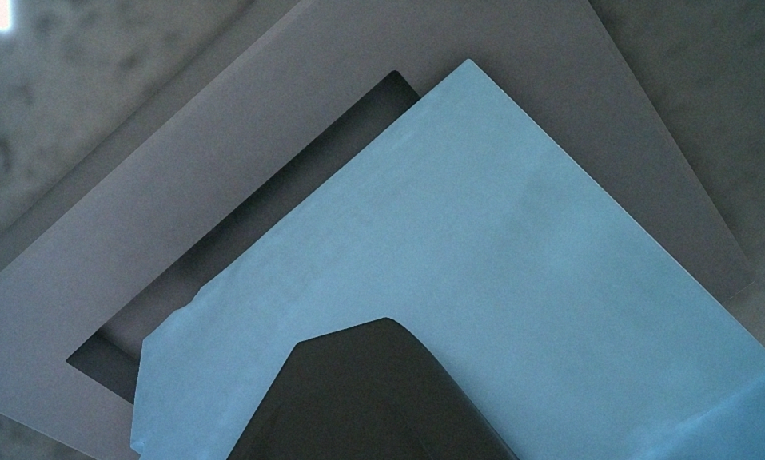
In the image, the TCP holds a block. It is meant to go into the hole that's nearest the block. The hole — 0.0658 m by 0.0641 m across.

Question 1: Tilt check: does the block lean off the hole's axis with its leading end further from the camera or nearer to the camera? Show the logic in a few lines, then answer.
If it were straight, the block would be seen about 45° from end-on
It's seen about 38° from end-on
Its tail end leans 45 - 38 = 7° nearer to the camera, so its leading end points further from the camera
Answer: Further

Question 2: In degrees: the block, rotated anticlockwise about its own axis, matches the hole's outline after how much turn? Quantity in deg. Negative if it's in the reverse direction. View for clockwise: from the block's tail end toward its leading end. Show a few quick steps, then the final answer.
Across its leading end, its midline runs from (283, 449) to (590, 214)
Matched to the hole, that would run from (285, 451) to (589, 213)
So it's rolled about 1° clockwise
Answer: 1

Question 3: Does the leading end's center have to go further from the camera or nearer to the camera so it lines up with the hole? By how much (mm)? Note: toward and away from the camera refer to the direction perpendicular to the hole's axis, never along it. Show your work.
Leading end at (430, 337), hole at (366, 342)
Gap along the axis ≈ 7.5 mm
Pushed straight in, it lands at (417, 306)
Its miss has a component of 17.1 px nearer to the camera
Scale that way ≈ 4.65 px/mm
Offset = 17.1 / 4.65 = 3.7 mm
Answer: Further, 3.7 mm

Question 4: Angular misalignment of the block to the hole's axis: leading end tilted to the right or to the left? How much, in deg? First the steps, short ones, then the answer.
Leading end at (430, 337)
10 mm back along its center line: (445, 379)
If it were straight, that would be at (449, 385)
The difference has a component of 2.1 px to the left
At about 7.24 px/mm, that's 2.1 / 7.24 = 0.3 mm
Its tail end leans asin(0.3 / 10) = 2° that way, so its leading end points to the right
Answer: Right, 2°

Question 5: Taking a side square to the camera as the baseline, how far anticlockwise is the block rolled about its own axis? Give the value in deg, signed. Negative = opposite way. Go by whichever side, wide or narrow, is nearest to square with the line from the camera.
22
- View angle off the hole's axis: 44°
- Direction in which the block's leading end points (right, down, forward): [-0.19, -0.46, 0.87]
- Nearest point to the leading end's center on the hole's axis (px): (375, 375)
